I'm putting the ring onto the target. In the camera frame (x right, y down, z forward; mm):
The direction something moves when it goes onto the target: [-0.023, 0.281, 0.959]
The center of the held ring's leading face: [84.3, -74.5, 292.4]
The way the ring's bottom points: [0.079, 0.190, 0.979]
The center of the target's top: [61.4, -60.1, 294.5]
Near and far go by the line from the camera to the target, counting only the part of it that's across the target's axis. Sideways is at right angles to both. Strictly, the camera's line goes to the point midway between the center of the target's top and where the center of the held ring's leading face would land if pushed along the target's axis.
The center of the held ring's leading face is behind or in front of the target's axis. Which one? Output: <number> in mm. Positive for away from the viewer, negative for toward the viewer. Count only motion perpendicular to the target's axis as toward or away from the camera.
22

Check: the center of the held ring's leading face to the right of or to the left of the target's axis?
Right

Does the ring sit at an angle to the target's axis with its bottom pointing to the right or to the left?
Right

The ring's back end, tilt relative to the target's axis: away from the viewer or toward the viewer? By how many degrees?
Toward, 7°
